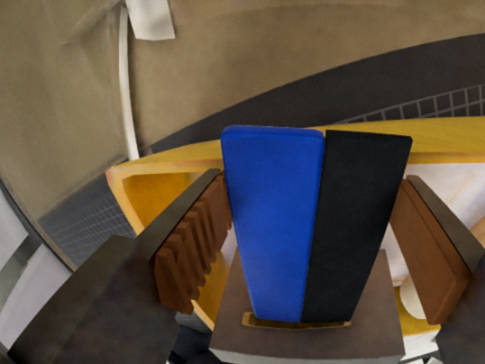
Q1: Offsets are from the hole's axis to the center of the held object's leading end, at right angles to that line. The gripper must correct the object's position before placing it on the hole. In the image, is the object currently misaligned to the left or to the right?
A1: To the right

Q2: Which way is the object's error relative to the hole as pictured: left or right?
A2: Right

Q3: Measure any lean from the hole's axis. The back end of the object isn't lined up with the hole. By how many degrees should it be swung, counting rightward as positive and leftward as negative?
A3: -4°

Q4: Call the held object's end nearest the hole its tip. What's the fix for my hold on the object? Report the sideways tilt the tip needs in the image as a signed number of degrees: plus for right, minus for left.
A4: 4°

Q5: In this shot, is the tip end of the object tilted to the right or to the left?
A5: It's tilted to the left.
